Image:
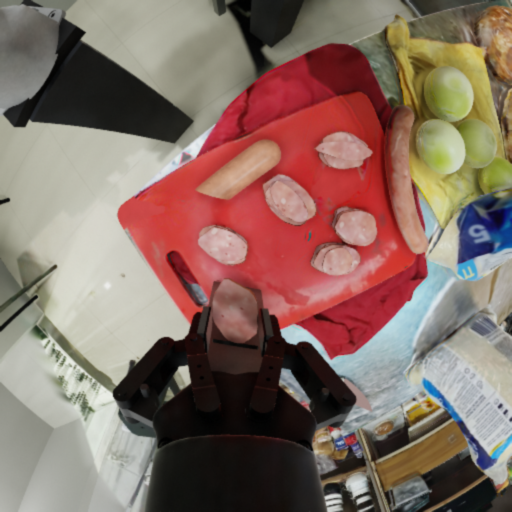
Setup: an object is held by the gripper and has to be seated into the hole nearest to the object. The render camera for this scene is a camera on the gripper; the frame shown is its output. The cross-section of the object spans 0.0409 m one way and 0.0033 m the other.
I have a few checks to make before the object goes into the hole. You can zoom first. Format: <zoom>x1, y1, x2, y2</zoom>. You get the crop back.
<zoom>170, 260, 290, 380</zoom>
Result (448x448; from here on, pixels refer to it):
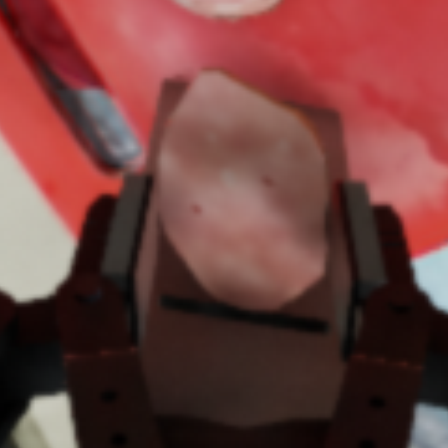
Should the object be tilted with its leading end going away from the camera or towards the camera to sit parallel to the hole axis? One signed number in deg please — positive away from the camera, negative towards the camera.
-3
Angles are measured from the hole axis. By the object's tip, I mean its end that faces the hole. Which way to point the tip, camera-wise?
Toward the camera.
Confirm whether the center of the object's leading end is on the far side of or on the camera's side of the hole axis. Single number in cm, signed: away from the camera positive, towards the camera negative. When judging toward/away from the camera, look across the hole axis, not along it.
-0.17
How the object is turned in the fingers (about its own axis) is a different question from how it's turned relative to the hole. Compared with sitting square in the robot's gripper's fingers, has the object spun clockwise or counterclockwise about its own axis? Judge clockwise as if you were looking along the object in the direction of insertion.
Clockwise
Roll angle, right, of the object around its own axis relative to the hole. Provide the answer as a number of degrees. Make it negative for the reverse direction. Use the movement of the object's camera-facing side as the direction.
-18
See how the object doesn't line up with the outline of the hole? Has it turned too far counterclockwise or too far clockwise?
clockwise
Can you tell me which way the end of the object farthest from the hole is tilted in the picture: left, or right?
Left
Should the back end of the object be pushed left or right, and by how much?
Right, 13°
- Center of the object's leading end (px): (247, 307)
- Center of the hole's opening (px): (245, 315)
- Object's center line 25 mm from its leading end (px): (243, 226)
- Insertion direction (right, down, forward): [-0.23, 0.91, 0.35]
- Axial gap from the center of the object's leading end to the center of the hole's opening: 0.41 cm
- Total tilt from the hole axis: 13 deg
